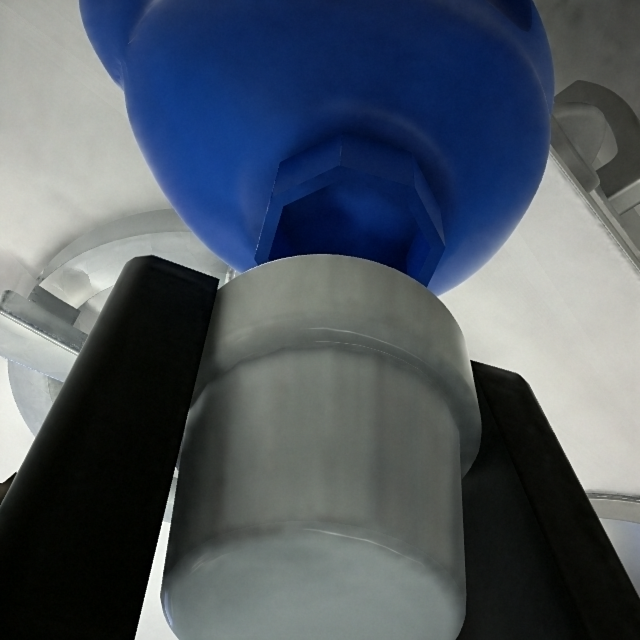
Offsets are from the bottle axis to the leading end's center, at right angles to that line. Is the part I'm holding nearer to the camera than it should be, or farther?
It's farther than it should be.

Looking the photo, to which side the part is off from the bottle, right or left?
Left
